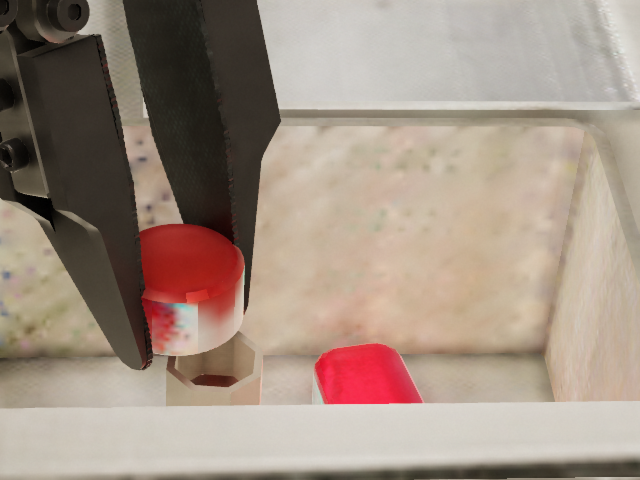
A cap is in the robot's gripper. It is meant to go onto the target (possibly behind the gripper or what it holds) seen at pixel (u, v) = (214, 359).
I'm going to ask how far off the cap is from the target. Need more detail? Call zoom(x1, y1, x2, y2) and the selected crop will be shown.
zoom(0, 190, 260, 450)
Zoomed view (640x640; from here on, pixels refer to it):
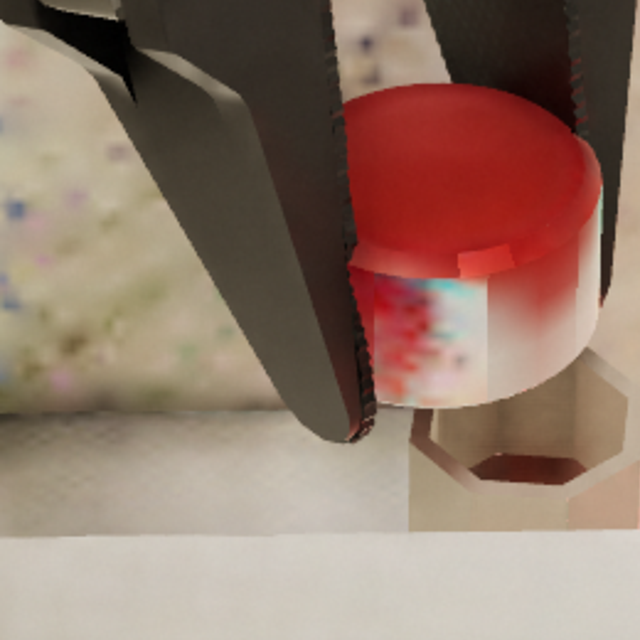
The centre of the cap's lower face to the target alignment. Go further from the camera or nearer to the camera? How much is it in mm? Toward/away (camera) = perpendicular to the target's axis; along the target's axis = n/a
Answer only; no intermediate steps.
2 mm nearer
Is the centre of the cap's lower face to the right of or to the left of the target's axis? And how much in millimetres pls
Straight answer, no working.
7 mm left
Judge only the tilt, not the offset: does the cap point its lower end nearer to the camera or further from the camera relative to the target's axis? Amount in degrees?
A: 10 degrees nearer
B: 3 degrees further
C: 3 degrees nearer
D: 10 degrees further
C
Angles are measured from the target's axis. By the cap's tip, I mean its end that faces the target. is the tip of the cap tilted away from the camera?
no
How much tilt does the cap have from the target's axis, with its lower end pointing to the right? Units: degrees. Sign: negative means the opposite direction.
+1
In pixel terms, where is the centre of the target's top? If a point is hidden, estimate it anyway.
[528, 417]
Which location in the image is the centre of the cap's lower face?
[437, 313]
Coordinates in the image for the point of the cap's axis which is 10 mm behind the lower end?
[436, 199]
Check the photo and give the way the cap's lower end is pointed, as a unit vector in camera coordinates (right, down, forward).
[-0.03, 0.82, 0.57]
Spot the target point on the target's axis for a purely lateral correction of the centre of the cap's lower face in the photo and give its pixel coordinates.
[530, 329]
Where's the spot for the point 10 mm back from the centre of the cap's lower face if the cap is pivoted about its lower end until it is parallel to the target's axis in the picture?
[438, 204]
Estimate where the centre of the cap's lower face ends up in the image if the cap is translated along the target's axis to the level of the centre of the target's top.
[436, 401]
